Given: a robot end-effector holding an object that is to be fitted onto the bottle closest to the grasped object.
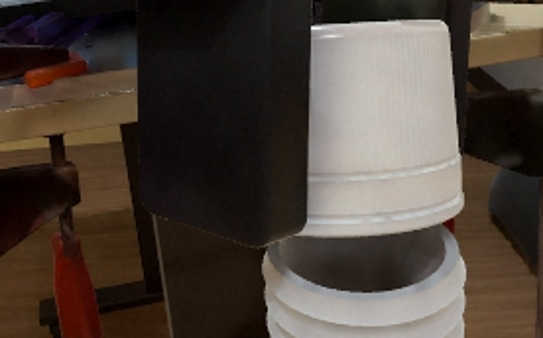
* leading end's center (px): (333, 202)
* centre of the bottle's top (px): (360, 244)
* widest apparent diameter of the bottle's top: 192 px
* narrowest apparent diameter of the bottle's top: 100 px
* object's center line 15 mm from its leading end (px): (329, 90)
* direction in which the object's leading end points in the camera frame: [0.05, 0.99, 0.11]
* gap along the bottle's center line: 6 mm
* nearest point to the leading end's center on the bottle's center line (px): (358, 204)
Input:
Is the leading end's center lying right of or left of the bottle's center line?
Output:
left
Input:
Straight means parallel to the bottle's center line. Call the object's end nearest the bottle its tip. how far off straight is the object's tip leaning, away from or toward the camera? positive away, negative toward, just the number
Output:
-14°
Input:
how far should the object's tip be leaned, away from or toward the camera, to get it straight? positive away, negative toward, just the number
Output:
+14°
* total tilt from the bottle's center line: 14°
